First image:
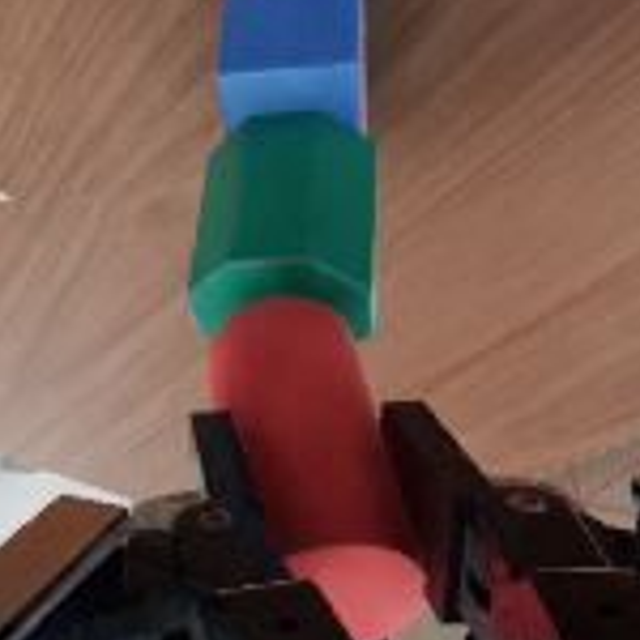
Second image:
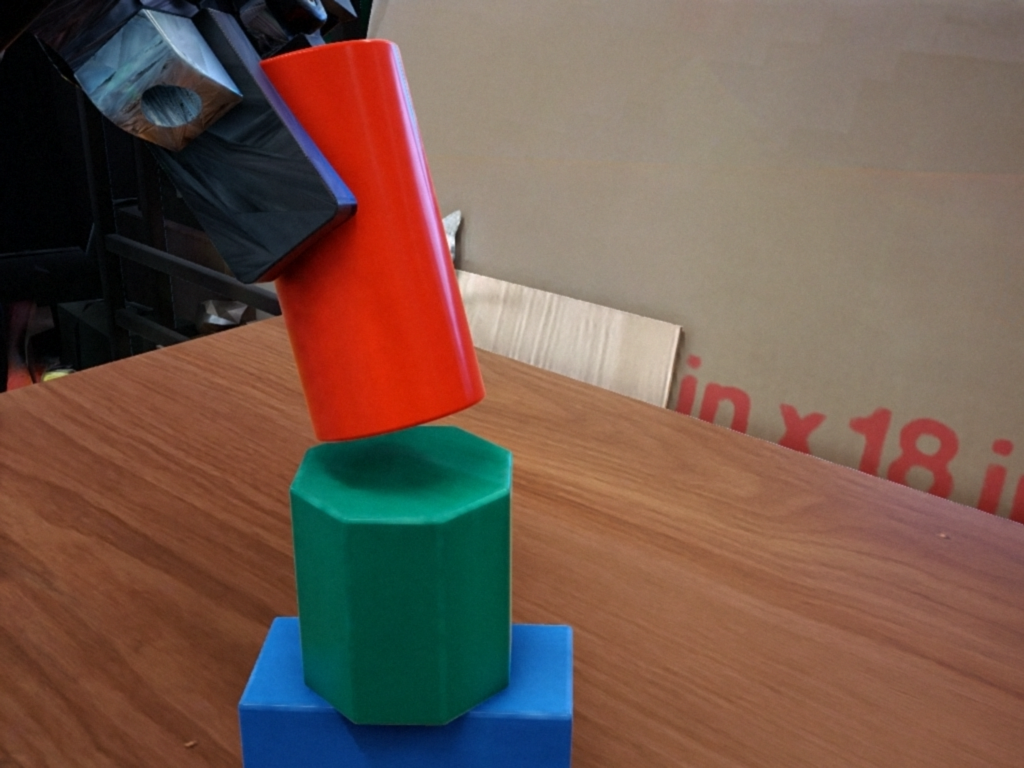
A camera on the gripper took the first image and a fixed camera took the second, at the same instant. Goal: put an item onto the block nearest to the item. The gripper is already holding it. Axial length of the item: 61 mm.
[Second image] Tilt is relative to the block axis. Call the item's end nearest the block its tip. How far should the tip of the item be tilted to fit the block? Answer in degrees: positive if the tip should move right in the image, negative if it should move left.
-12°
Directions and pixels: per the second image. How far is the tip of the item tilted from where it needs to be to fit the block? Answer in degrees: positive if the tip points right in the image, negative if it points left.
+12°
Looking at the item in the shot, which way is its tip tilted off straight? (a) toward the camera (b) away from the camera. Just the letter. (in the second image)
a
